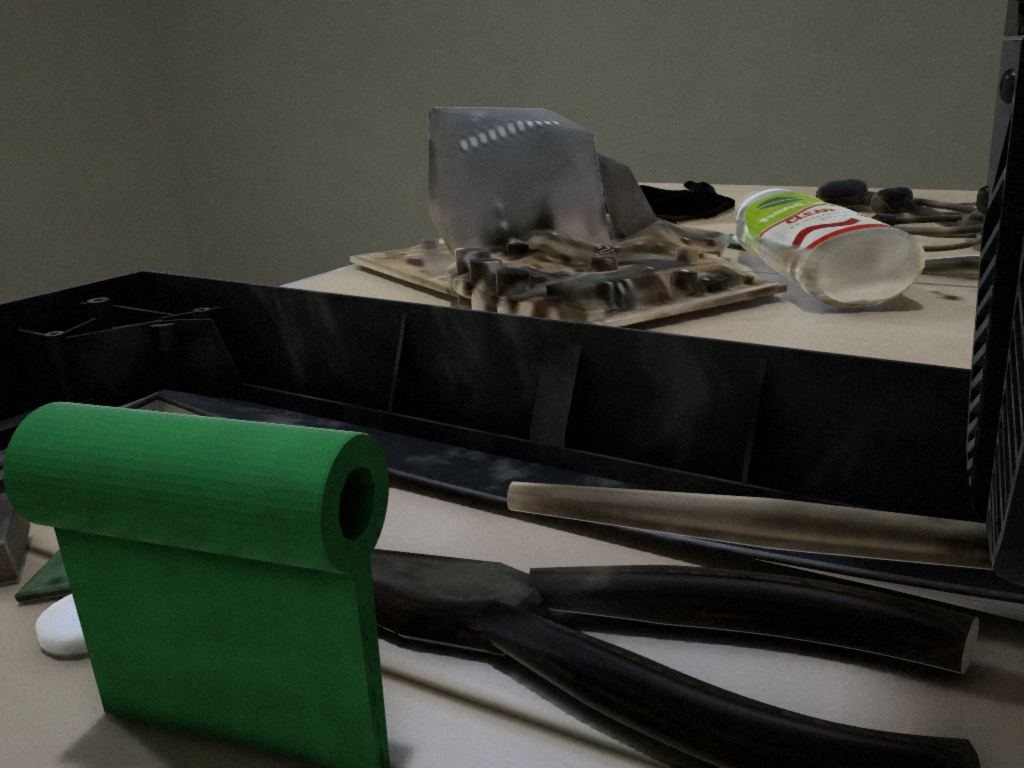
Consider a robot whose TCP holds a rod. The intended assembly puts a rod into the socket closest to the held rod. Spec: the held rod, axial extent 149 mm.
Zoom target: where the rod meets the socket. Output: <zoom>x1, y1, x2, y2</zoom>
<zoom>160, 60, 750, 650</zoom>
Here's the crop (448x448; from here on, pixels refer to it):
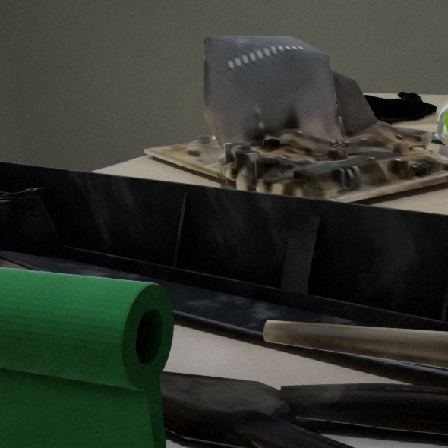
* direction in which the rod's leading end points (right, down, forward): [-0.93, -0.06, 0.36]
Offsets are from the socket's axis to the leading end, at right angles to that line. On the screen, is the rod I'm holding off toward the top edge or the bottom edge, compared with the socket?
top
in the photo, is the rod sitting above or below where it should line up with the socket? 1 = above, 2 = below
1
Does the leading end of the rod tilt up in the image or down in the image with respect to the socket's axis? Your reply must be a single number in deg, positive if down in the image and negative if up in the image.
1
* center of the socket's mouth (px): (149, 336)
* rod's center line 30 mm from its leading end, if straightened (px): (425, 350)
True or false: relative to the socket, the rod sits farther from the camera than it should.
False
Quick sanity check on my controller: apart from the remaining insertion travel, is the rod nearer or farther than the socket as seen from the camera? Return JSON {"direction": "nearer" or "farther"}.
{"direction": "nearer"}
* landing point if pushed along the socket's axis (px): (149, 316)
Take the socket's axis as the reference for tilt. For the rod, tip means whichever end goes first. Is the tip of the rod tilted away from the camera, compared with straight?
Yes
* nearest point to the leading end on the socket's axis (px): (267, 351)
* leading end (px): (267, 330)
